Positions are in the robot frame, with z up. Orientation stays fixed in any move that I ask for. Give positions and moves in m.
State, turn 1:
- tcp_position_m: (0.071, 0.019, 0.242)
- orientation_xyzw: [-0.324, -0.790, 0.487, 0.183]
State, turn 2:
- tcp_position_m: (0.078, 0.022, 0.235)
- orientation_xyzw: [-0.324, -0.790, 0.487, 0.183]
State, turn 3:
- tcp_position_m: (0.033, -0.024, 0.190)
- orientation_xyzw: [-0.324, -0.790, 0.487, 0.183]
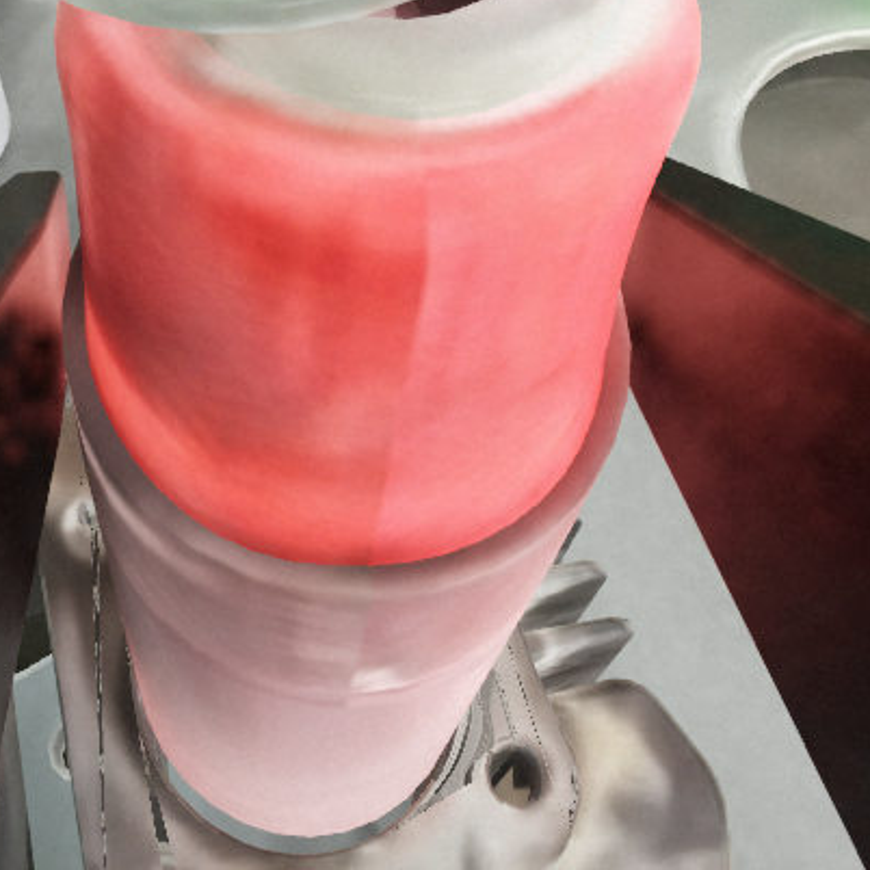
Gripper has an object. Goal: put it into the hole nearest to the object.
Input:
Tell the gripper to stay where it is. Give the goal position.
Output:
(0.033, -0.024, 0.190)
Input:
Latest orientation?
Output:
[-0.324, -0.790, 0.487, 0.183]
